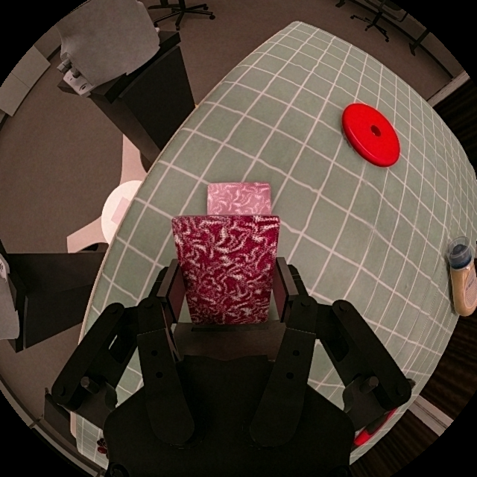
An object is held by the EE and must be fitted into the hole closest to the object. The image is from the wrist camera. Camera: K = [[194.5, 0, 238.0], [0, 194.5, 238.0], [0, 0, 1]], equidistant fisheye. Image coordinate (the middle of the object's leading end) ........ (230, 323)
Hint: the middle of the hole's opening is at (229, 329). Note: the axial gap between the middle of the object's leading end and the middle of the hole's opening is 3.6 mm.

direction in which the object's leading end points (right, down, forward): [0.00, 0.88, 0.47]
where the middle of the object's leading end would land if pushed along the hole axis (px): (230, 327)

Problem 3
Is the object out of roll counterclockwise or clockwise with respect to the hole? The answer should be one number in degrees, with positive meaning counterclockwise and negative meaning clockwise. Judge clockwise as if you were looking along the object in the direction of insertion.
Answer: 0

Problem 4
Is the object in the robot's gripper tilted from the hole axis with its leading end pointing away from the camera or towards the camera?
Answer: away

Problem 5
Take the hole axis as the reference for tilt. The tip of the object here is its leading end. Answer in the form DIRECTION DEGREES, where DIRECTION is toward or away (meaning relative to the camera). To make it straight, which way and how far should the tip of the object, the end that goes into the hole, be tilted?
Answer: toward 15

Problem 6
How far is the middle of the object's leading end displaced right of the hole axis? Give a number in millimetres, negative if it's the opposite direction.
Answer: +0.3

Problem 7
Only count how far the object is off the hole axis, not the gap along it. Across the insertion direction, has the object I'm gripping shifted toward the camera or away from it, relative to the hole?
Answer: It has shifted away from the camera.

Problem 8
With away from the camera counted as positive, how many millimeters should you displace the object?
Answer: -3.2 mm

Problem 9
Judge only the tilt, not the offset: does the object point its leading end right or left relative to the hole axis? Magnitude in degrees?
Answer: 0 deg
